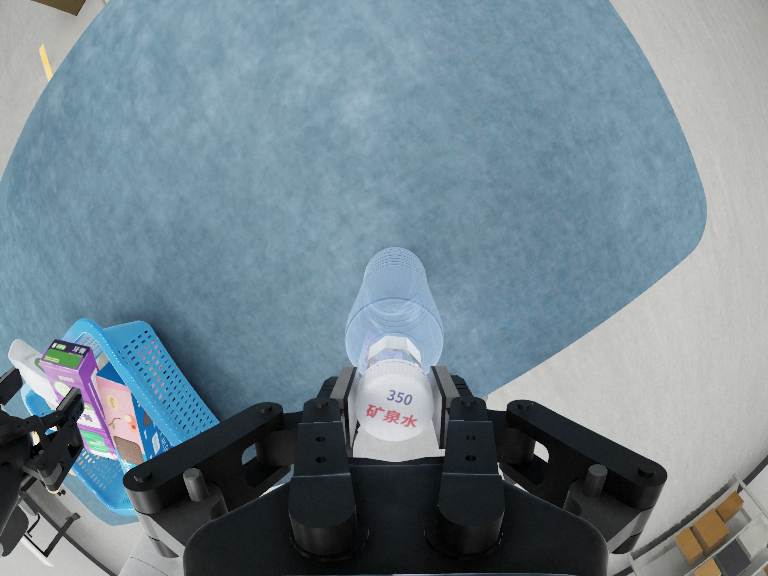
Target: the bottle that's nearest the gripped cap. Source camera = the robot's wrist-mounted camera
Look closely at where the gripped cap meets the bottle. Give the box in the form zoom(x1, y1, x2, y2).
zoom(350, 320, 470, 440)
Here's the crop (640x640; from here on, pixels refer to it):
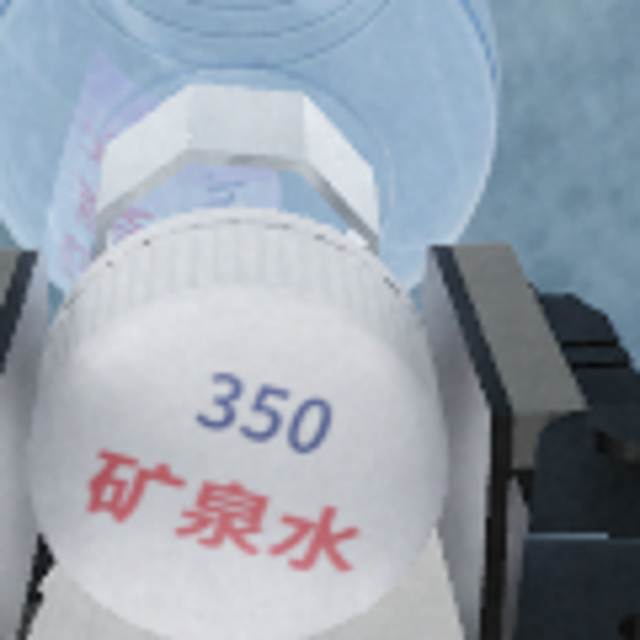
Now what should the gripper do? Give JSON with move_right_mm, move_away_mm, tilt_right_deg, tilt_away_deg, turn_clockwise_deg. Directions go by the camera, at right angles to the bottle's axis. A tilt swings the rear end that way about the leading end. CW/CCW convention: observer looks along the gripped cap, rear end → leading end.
{"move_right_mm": -0.5, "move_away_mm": -2.3, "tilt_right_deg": -1, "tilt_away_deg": 8, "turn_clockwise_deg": 0}
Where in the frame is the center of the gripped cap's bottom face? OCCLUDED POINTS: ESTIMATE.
[236, 385]
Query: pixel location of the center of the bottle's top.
[233, 277]
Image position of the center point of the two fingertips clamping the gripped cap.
[236, 380]
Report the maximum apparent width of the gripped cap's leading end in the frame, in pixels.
390 px
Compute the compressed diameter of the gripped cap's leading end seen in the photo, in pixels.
341 px
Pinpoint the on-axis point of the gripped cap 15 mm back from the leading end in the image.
[238, 472]
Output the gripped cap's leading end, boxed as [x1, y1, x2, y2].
[41, 205, 431, 548]
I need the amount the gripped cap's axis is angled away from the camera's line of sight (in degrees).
27 degrees
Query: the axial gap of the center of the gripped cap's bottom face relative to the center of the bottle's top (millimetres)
13.8 mm
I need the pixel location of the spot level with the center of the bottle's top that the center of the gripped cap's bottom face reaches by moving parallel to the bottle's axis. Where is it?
[237, 298]
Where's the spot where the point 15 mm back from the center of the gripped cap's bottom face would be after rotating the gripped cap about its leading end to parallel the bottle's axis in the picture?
[235, 494]
